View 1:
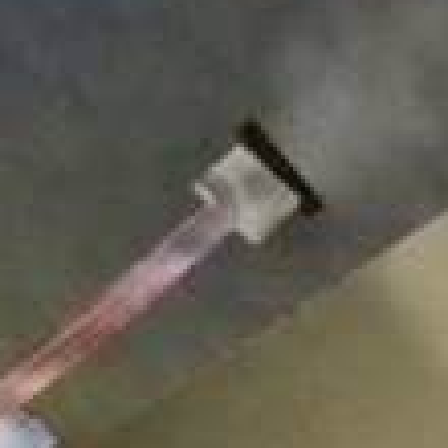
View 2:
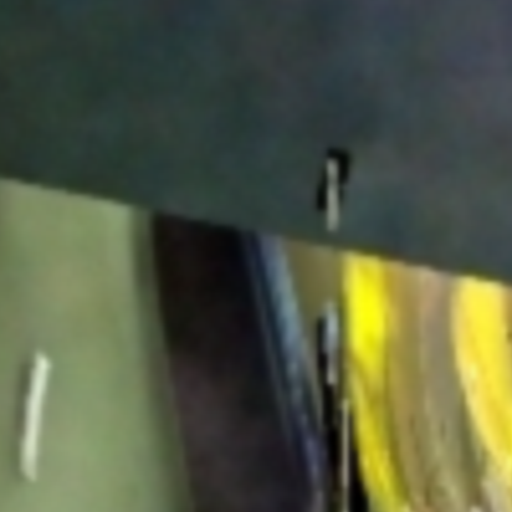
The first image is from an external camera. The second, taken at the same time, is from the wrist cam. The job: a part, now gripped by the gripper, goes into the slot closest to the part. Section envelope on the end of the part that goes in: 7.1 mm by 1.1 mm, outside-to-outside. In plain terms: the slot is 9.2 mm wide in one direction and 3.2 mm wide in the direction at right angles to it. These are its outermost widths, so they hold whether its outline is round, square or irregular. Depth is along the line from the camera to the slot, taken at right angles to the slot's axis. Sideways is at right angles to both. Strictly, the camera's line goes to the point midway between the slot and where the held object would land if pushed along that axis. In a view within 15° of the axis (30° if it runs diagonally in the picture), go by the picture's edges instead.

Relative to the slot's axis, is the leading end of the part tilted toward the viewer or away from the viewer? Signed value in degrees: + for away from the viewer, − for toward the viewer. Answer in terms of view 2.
1
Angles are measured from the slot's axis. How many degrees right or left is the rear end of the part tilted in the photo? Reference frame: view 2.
5° right.
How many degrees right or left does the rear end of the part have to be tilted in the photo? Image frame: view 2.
5° left.
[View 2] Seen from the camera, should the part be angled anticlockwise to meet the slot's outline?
No
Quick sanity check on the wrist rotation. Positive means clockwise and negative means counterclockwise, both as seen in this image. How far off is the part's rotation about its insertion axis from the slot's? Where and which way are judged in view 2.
-12°
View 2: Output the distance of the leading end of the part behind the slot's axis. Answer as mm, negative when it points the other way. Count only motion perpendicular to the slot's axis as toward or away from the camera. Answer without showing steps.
-0.3
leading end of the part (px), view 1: (269, 174)
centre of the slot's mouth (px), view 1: (280, 169)
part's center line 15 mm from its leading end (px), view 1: (157, 270)
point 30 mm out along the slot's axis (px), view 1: (37, 388)
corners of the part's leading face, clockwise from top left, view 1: (241, 143), (302, 200), (297, 206), (237, 149)
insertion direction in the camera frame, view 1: [0.49, -0.53, 0.69]
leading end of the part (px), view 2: (332, 183)
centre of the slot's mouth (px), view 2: (334, 181)
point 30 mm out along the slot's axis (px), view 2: (314, 304)
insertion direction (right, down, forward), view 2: [0.07, -0.39, 0.92]
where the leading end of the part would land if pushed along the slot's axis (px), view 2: (332, 179)
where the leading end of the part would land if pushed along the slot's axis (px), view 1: (277, 167)
